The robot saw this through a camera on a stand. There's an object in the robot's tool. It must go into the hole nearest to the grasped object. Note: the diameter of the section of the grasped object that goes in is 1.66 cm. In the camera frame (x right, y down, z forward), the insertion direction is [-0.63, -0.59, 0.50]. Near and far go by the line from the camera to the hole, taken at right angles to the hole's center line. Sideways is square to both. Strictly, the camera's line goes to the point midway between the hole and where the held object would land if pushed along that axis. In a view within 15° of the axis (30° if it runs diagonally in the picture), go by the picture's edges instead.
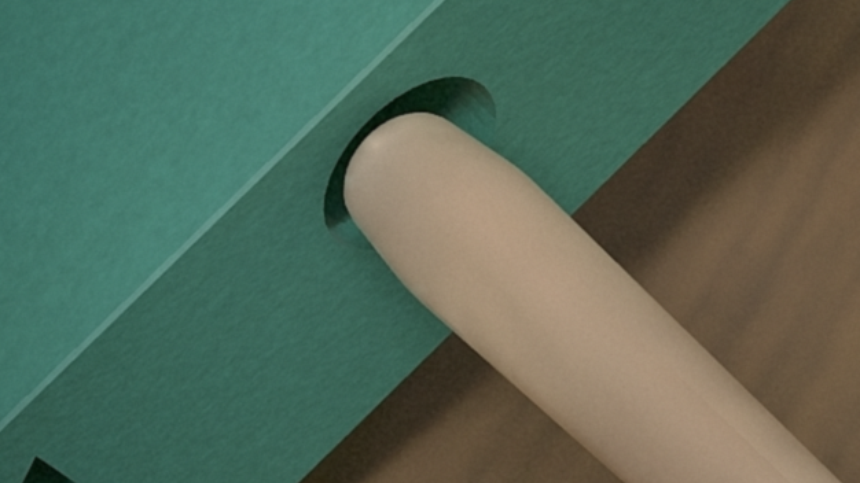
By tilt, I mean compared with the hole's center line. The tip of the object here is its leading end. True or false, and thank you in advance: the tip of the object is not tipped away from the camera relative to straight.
False

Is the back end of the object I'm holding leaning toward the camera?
Yes.

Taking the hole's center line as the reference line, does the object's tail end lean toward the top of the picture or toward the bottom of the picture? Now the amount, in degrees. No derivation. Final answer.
Up, 1 degree

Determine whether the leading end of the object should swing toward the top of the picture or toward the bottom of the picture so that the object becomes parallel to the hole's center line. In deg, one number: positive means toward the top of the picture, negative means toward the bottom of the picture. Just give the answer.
+1

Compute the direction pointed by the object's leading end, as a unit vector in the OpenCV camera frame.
[-0.63, -0.56, 0.54]

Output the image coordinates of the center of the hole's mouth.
[411, 164]

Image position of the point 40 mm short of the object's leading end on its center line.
[628, 384]

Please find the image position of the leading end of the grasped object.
[386, 157]

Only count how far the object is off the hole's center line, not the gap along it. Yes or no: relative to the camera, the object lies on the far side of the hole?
No

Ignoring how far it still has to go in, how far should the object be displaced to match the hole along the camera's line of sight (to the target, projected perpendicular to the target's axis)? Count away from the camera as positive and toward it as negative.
+7 mm

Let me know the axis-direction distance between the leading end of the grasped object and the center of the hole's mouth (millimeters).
2 mm

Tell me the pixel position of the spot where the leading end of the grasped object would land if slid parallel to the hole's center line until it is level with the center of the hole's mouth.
[375, 146]

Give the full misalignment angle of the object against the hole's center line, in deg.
3 degrees
